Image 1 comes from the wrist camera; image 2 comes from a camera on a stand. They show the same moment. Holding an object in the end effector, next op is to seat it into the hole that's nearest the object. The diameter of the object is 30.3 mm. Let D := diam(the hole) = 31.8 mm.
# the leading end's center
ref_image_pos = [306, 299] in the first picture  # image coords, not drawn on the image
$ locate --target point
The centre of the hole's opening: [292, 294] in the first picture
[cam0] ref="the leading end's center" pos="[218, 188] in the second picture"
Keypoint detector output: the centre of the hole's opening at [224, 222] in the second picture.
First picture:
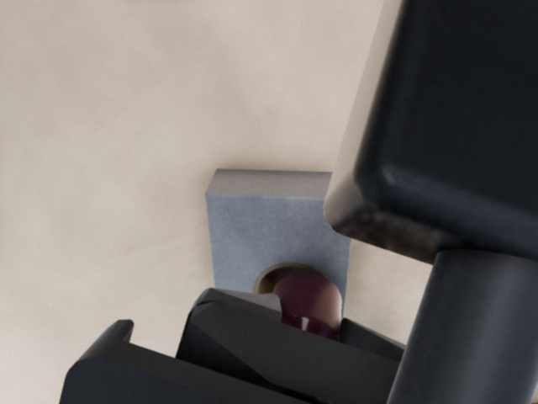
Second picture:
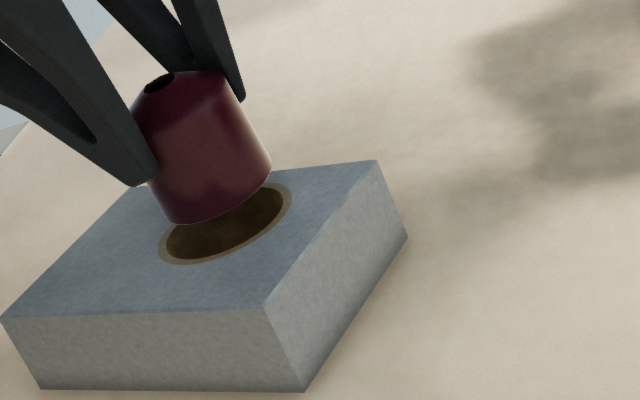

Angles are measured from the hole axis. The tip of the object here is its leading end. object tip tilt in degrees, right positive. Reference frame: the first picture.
4
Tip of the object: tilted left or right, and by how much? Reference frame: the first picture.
Right by 4°
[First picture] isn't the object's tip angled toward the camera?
no
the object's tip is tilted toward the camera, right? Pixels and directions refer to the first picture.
no
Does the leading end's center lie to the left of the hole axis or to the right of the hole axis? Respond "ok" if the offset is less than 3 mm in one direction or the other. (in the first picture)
Right
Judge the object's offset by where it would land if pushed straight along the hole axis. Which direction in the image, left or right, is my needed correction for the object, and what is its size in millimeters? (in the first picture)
Left, 6.6 mm
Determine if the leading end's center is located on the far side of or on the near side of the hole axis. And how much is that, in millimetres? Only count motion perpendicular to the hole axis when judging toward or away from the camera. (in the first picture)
3.1 mm to the near side
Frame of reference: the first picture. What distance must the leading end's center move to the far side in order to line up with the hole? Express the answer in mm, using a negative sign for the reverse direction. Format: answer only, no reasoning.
+3.1
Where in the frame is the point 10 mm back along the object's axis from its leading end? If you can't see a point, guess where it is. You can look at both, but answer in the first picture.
[304, 315]
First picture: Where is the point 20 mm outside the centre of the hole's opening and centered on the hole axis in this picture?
[289, 326]
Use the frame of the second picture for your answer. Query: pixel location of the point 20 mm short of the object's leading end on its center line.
[181, 123]
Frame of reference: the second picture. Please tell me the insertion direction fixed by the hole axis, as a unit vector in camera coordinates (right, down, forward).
[0.36, 0.83, 0.42]
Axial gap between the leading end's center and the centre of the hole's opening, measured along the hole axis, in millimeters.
6.1 mm
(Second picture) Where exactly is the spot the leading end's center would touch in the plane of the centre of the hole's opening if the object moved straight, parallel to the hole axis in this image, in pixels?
[228, 208]
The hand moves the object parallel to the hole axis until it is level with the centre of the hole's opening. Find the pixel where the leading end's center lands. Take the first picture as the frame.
[307, 289]
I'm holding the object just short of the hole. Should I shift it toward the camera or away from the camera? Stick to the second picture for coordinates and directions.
I should shift it toward the camera.
